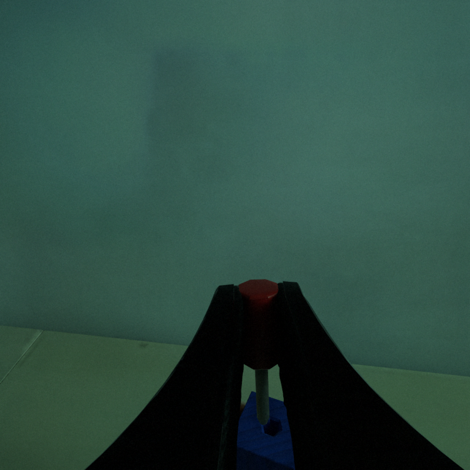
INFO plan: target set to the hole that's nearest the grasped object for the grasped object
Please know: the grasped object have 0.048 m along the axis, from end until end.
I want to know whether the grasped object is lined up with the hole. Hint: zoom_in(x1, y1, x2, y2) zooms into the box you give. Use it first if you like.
zoom_in(190, 290, 370, 470)
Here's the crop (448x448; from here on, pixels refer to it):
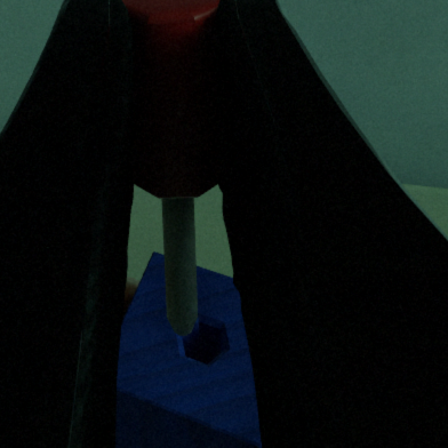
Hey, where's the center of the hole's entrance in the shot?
(203, 339)
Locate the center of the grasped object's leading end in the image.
(182, 331)
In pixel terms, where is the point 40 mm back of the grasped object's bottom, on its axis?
(172, 53)
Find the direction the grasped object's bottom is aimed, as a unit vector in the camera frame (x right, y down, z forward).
[0.05, 0.96, 0.27]
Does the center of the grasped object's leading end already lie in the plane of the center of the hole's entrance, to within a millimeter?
No
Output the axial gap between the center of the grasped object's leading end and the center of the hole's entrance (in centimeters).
1.3 cm
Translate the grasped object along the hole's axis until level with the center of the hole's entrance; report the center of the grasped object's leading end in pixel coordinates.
(186, 385)
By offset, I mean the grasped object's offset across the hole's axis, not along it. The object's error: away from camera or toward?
Toward the camera.
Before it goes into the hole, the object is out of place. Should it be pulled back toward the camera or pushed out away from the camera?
Pushed out
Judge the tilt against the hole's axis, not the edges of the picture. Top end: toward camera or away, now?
away
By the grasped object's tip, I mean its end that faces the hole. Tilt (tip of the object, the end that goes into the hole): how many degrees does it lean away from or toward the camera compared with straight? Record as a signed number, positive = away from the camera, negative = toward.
-16.9°
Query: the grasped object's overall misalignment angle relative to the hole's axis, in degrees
16.9 degrees
